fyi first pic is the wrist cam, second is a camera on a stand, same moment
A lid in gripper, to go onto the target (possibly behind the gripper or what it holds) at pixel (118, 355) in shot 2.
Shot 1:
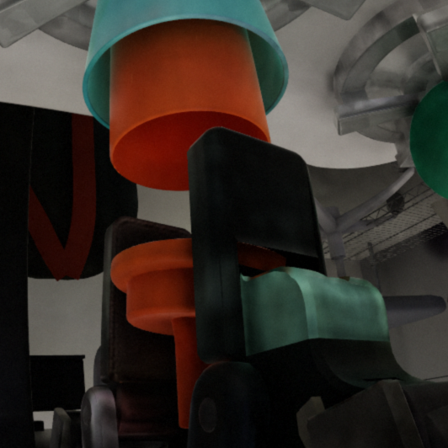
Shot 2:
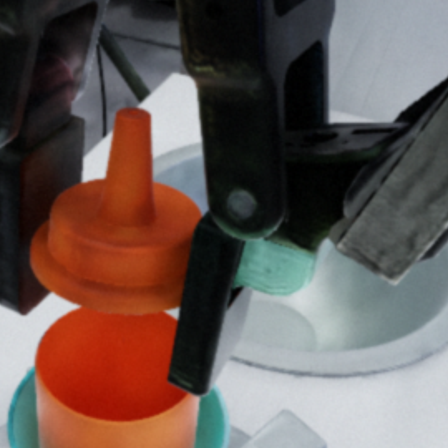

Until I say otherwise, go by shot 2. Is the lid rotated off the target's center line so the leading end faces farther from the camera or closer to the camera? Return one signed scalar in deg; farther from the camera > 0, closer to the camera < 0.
-8
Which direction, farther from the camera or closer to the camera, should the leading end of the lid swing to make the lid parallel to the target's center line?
farther
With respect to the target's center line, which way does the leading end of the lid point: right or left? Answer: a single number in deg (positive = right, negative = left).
-1
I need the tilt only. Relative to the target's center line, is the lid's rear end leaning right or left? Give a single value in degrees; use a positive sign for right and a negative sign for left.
1
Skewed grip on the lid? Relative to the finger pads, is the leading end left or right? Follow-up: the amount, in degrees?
right, 4°
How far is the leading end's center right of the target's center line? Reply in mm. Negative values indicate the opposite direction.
0
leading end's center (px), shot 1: (202, 271)
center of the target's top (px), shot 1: (191, 156)
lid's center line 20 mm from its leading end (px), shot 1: (198, 374)
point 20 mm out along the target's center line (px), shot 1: (201, 243)
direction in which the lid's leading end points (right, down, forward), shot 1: [0.05, -0.94, 0.33]
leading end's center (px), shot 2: (123, 259)
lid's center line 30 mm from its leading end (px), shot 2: (133, 112)
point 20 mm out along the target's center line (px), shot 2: (121, 284)
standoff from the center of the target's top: 26 mm
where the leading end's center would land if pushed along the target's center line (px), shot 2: (120, 354)
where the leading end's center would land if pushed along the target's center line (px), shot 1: (189, 156)
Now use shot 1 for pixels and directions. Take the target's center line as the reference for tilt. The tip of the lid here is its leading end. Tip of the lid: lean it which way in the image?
Left
